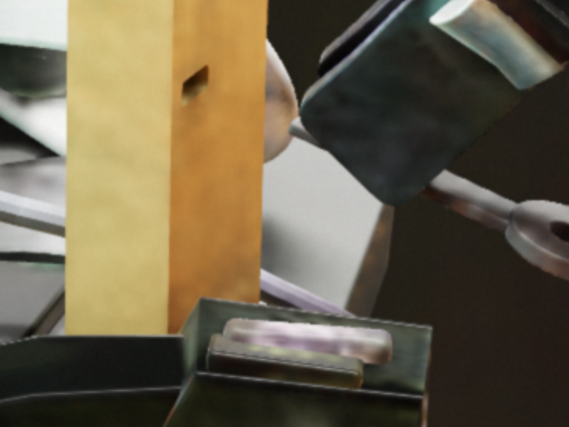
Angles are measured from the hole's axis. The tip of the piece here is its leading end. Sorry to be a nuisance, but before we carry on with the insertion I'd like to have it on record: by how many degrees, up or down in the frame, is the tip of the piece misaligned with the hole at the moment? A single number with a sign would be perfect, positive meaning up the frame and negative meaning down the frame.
+15°
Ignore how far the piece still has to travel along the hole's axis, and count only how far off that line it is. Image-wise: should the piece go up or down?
Up
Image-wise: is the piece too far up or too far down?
Too far down
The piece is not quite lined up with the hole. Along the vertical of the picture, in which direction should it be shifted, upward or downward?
Upward
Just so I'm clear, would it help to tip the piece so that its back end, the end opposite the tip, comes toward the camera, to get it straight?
Yes
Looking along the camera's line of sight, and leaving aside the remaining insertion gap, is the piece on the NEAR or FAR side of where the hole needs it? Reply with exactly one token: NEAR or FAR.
FAR
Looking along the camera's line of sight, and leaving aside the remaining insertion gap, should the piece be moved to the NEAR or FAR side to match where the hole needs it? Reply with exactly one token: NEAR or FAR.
NEAR
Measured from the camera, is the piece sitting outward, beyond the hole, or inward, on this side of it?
Outward
